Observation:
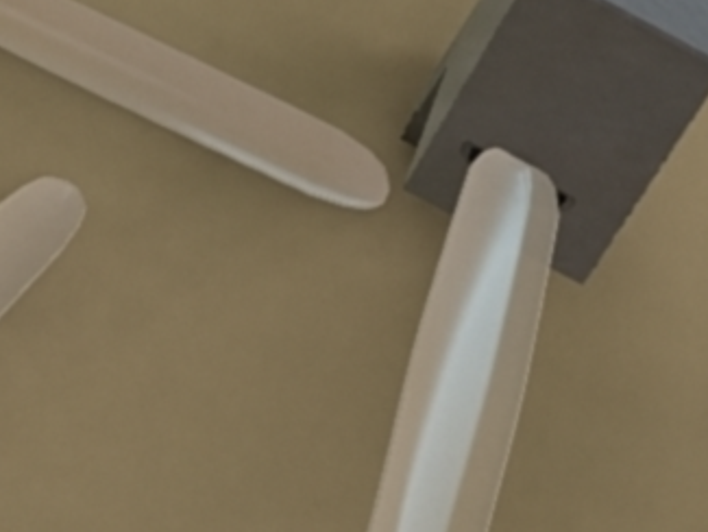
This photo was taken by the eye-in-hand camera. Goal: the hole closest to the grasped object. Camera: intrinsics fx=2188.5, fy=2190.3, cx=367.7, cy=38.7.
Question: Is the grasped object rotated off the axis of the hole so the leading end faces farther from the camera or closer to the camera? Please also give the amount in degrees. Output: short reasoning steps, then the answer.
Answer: Leading end at (518, 161)
50 mm back along its center line: (465, 383)
If it were straight, that would be at (453, 397)
The difference has a component of 16.8 px closer to the camera
At about 8.4 px/mm, that's 16.8 / 8.4 = 2.0 mm
Its tail end leans asin(2.0 / 50) = 2° that way, so its leading end points farther from the camera
So: 2° farther
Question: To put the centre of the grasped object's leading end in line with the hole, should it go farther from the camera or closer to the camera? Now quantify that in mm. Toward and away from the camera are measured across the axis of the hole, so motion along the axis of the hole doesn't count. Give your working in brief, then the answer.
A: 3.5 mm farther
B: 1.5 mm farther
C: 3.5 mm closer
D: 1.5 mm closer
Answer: Leading end at (518, 161), hole at (512, 183)
Gap along the axis ≈ 0.6 mm
Pushed straight in, it lands at (519, 158)
Its miss has a component of 25.7 px closer to the camera
Scale that way ≈ 7.31 px/mm
Offset = 25.7 / 7.31 = 3.5 mm
So: A
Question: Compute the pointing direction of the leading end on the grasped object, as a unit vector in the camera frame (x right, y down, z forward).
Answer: [0.17, -0.39, 0.91]
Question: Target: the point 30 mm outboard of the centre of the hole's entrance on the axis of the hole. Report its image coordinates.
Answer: (476, 316)
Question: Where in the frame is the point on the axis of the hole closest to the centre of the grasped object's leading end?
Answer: (512, 186)
